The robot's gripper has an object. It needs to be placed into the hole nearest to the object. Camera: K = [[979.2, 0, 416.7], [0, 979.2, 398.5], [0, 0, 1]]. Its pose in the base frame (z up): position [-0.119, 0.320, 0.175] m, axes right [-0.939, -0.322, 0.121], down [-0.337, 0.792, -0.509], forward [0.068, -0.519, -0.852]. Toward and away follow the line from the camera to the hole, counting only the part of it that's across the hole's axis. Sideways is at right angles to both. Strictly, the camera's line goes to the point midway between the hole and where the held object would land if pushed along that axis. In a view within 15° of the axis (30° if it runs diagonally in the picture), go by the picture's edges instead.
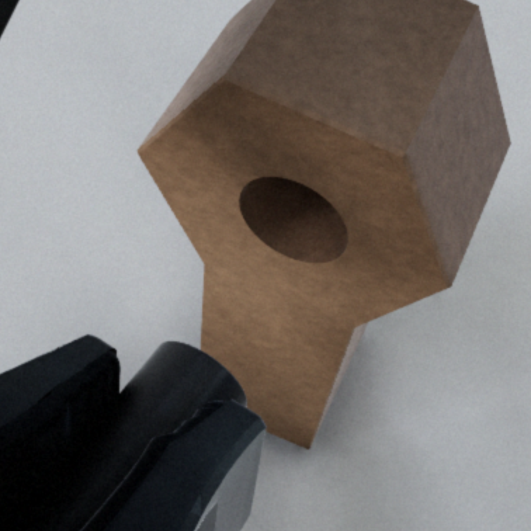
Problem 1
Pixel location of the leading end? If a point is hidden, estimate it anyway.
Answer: (203, 377)
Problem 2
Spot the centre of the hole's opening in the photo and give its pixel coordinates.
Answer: (293, 221)
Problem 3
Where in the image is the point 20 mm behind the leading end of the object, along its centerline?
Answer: (113, 491)
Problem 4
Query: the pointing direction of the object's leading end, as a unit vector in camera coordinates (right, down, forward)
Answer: [0.46, -0.74, 0.50]
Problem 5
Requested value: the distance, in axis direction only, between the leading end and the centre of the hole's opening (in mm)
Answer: 24 mm
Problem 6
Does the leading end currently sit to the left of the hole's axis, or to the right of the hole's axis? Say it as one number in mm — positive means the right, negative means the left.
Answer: 0
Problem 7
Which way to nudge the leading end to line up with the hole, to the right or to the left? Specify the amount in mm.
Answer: 0 mm
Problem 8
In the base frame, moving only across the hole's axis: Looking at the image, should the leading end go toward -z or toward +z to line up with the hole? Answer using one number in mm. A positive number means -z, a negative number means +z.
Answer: -9
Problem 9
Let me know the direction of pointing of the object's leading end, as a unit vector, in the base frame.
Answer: [-0.15, -0.99, 0.01]
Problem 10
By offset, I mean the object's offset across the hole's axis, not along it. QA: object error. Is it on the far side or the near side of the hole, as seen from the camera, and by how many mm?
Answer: Far side, 9 mm
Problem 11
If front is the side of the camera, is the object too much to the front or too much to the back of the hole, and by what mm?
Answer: Too much to the back, 9 mm.
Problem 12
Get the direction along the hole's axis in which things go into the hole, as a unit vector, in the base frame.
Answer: [0.00, -1.00, 0.00]
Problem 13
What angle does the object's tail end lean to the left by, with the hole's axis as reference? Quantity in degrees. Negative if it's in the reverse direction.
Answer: 8
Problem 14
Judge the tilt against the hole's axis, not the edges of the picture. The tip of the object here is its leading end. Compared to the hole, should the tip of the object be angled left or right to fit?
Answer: Left.
